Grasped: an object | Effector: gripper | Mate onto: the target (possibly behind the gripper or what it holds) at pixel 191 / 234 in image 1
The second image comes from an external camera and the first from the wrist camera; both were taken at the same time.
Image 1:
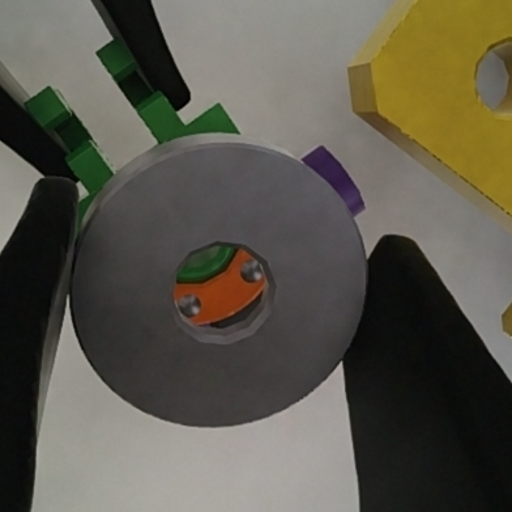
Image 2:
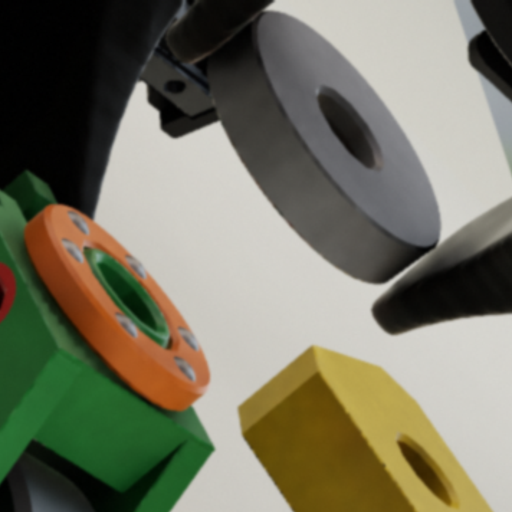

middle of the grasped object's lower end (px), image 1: (213, 272)
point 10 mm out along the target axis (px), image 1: (194, 241)
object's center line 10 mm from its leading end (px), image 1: (221, 292)
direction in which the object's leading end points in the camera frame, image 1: [-0.12, -0.27, 0.96]
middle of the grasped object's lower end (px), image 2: (300, 165)
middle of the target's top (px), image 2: (135, 292)
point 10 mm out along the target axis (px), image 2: (181, 253)
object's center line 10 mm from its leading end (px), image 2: (347, 130)
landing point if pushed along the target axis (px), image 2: (140, 301)
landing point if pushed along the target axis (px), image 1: (197, 242)
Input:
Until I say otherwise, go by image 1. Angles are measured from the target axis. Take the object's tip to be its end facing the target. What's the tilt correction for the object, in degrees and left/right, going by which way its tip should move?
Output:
1.8° right
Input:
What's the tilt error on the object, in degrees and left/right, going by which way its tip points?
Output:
1.8° left
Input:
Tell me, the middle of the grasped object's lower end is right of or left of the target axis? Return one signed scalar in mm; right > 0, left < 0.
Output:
1.3
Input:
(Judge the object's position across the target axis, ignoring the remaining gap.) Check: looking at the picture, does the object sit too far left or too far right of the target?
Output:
Too far right
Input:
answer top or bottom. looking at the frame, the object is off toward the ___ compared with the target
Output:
bottom
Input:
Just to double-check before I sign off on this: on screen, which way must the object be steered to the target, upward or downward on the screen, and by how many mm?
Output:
Upward, 1.7 mm
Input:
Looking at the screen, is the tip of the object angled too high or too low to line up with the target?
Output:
Too high
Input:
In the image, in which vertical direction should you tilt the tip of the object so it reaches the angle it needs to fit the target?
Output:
Down
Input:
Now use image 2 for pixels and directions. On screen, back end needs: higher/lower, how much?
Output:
Higher, 3.6°
